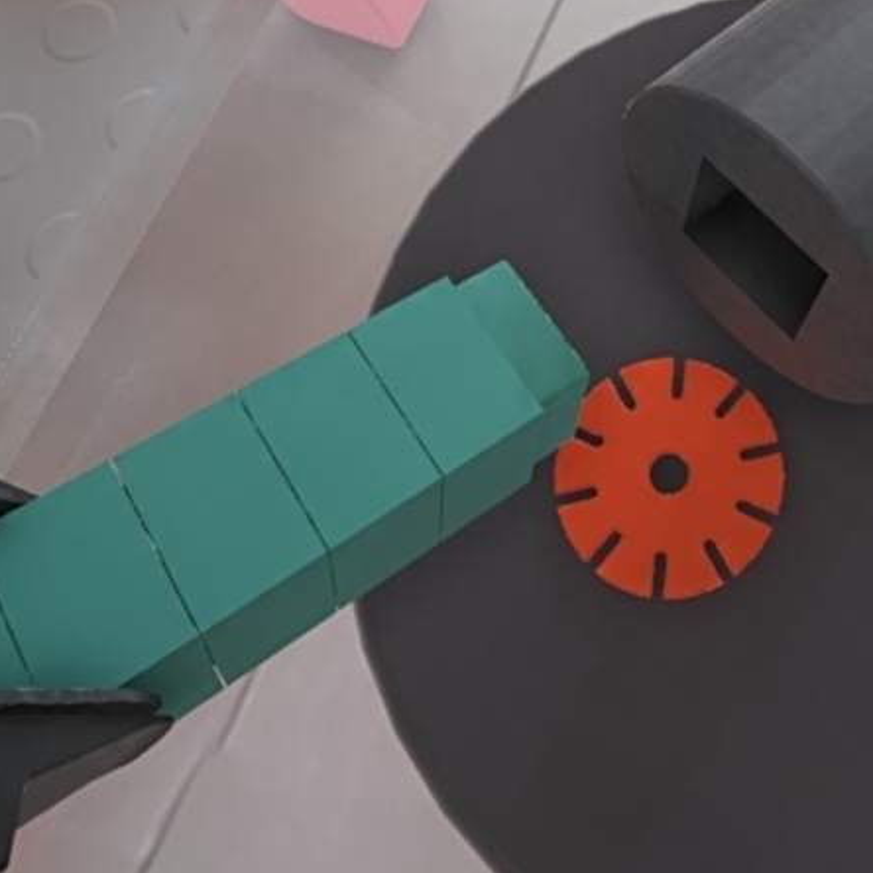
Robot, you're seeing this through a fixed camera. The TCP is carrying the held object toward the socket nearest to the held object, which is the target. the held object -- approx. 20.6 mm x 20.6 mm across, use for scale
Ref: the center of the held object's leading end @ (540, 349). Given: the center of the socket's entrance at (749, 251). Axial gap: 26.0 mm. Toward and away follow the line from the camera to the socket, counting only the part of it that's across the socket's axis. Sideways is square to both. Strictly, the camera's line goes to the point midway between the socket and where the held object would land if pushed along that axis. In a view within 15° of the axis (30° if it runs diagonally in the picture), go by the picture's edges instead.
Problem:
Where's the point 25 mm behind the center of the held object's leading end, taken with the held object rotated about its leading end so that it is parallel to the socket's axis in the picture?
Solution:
(373, 488)
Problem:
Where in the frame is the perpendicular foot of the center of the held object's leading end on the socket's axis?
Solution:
(598, 384)
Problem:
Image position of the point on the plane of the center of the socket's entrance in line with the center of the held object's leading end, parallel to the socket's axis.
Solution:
(687, 227)
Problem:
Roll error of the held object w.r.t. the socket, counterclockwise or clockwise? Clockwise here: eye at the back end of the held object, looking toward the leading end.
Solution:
Counterclockwise
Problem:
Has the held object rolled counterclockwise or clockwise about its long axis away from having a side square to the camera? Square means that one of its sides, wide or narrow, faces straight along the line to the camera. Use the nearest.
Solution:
Counterclockwise
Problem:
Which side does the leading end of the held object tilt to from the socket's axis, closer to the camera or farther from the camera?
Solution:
Farther
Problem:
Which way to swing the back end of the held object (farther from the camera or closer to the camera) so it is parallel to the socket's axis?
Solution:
Farther
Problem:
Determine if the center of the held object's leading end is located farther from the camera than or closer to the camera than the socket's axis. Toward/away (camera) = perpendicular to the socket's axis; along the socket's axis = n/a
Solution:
Farther
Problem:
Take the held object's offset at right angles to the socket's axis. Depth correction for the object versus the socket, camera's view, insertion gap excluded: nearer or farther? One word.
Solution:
nearer
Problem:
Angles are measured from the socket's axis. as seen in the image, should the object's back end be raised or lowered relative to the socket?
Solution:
it should be lowered.
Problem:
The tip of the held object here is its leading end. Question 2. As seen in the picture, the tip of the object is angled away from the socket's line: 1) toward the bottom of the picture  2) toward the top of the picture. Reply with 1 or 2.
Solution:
1
